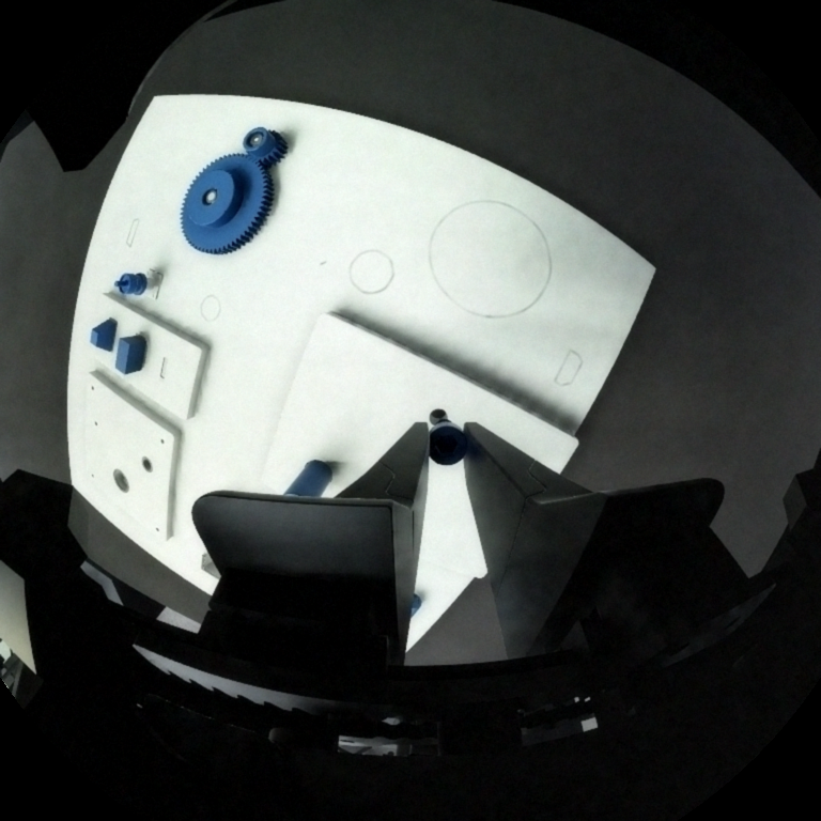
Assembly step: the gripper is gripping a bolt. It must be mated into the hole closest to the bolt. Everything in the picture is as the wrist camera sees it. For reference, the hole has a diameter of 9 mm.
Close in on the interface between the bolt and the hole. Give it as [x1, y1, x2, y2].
[380, 360, 500, 480]
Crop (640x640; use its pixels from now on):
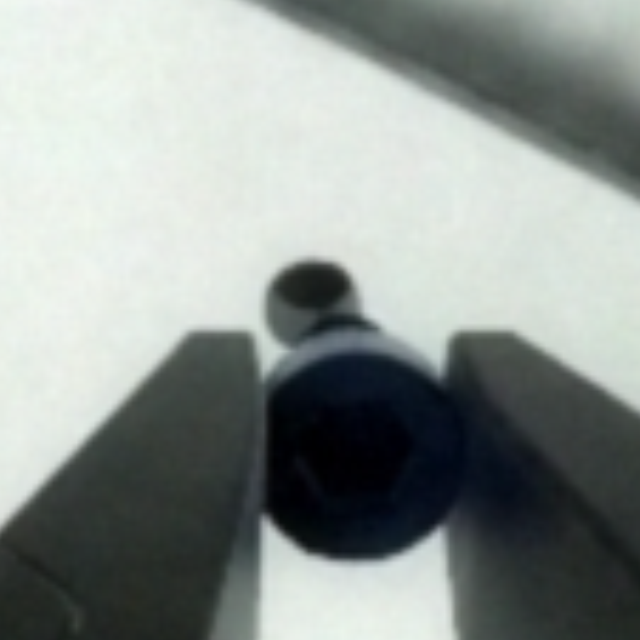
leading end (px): x=343, y=368
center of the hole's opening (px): x=313, y=307
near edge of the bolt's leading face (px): x=339, y=312
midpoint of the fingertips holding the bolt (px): x=326, y=411
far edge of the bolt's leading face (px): x=346, y=423
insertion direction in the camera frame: [0.07, -0.27, 0.96]
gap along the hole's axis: 34.2 mm
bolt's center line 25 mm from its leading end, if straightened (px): x=355, y=502
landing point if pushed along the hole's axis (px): x=332, y=247

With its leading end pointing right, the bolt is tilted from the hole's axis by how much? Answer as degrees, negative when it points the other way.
-1

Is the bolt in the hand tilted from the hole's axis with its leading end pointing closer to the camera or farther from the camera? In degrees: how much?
farther, 8°

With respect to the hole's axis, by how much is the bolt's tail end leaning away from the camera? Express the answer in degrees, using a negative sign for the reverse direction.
-8

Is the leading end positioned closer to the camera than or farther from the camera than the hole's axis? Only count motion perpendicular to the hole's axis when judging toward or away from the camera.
closer
